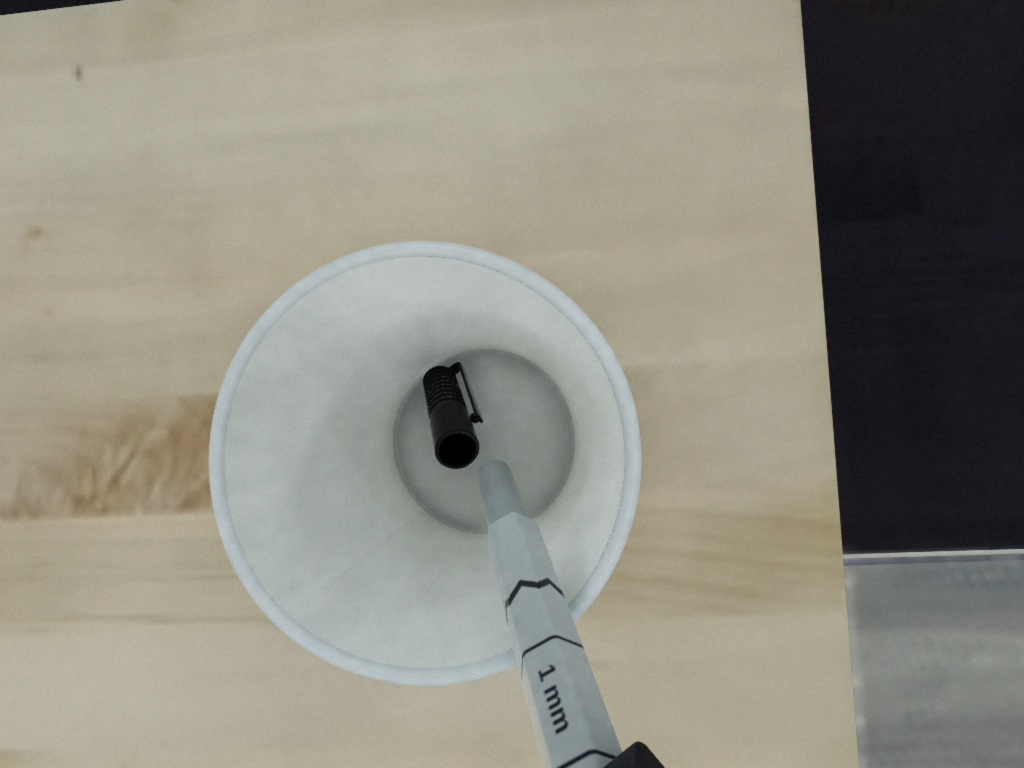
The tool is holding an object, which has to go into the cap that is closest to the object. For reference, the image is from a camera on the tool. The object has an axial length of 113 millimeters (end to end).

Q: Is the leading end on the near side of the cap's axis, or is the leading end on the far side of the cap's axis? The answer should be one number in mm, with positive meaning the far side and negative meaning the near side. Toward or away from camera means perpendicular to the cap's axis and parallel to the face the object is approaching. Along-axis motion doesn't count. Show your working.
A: Leading end at [494, 475], cap at [457, 450]
Gap along the axis ≈ 20.8 mm
Pushed straight in, it lands at [480, 435]
Its miss has a component of 7.5 px to the near side
Scale that way ≈ 3.17 px/mm
Offset = 7.5 / 3.17 = 2.4 mm
=> -2.4
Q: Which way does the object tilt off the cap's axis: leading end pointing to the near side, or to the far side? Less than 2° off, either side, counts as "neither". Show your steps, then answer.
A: If it were straight, the object would be seen about 34° from end-on
It's seen about 29° from end-on
Its rear end leans 34 - 29 = 5° to the near side, so its leading end points to the far side
=> Far side
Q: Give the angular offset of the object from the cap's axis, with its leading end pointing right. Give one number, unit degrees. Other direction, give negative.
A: 1
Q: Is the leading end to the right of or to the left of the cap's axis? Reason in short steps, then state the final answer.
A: Leading end at [494, 475], cap at [457, 450]
Gap along the axis ≈ 20.8 mm
Pushed straight in, it lands at [480, 435]
Its miss has a component of 26.4 px right
Scale that way ≈ 3.69 px/mm
Offset = 26.4 / 3.69 = 7.2 mm
=> Right
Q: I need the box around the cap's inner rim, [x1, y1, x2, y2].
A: [438, 433, 476, 466]
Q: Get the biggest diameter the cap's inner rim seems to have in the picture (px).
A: 38 px
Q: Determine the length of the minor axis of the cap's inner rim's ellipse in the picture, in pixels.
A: 32 px
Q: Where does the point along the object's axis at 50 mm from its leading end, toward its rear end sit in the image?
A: [534, 606]
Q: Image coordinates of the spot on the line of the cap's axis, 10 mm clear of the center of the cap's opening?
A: [462, 469]
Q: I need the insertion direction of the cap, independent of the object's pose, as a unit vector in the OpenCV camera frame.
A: [-0.20, -0.42, 0.89]
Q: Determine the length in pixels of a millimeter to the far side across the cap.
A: 3.2
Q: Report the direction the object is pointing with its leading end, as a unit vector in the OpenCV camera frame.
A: [-0.17, -0.35, 0.92]
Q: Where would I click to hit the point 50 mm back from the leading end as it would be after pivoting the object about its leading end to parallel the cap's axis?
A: [541, 620]
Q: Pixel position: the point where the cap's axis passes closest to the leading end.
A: [468, 492]
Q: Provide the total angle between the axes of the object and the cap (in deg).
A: 4°
